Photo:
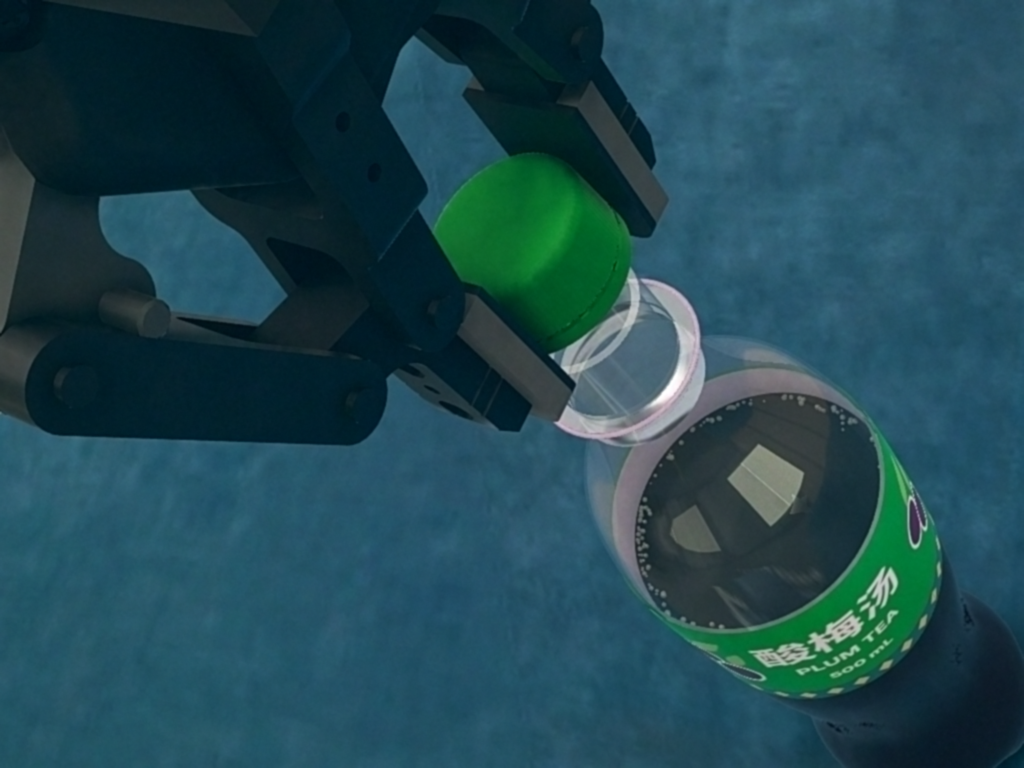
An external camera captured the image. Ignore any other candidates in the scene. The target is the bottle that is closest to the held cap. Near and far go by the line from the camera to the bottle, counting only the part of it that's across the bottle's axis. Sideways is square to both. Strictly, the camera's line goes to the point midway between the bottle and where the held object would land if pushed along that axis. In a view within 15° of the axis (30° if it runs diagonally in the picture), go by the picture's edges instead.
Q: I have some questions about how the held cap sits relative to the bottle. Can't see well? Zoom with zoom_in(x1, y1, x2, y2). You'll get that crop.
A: zoom_in(440, 80, 790, 430)
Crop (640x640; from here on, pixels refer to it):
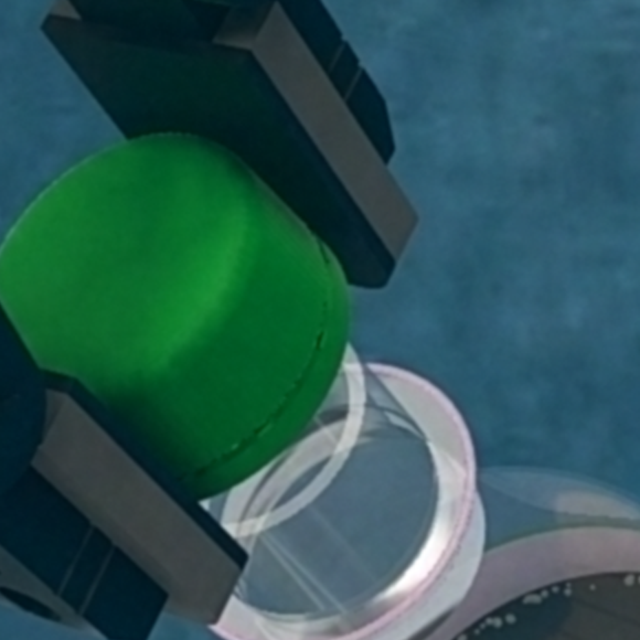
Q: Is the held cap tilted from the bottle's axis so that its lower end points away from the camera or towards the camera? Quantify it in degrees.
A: Towards, 4 deg
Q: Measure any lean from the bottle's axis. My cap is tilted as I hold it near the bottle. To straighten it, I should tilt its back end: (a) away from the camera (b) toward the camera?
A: b
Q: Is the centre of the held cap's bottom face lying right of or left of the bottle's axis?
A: Right
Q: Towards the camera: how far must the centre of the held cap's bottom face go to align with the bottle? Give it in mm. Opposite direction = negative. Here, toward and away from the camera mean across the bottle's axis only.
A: -2.1
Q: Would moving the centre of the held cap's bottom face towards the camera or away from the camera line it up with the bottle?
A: Away
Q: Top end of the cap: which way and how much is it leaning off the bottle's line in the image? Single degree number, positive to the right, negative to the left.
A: -3°
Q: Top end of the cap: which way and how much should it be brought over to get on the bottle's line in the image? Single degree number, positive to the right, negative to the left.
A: 3°
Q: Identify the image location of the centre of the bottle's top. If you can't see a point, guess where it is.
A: (246,424)
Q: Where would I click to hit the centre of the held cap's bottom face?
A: (206,363)
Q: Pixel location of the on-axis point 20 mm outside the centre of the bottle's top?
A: (147,315)
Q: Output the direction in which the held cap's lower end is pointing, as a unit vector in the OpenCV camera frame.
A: [0.54, 0.46, 0.70]
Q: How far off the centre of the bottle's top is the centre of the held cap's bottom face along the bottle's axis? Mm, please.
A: 12.3 mm
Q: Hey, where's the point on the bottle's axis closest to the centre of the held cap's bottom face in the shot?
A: (186,358)
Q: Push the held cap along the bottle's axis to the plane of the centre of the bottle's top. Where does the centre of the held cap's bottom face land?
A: (265,429)
